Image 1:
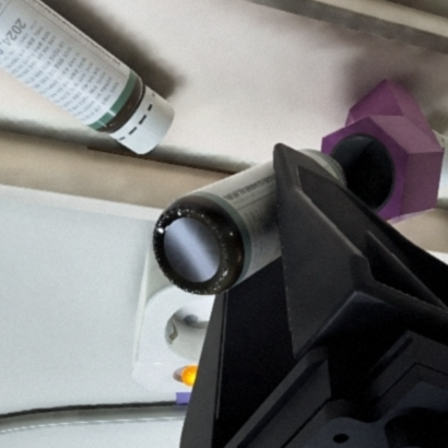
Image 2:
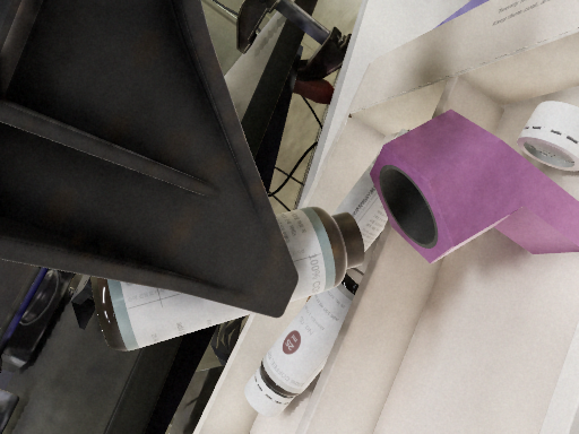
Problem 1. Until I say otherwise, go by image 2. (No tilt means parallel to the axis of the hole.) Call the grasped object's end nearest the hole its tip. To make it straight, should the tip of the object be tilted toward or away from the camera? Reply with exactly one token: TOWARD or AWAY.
TOWARD

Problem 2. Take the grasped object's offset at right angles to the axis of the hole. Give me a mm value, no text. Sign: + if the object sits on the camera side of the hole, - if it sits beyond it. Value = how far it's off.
0.8

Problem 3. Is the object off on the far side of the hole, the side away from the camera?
No

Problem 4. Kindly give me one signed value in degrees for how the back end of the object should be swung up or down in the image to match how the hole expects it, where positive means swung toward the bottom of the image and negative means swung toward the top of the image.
+13°

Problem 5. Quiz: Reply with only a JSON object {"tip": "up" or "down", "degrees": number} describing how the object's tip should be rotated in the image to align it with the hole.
{"tip": "up", "degrees": 13}

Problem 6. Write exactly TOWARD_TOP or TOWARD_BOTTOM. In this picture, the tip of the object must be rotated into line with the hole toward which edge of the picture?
TOWARD_TOP
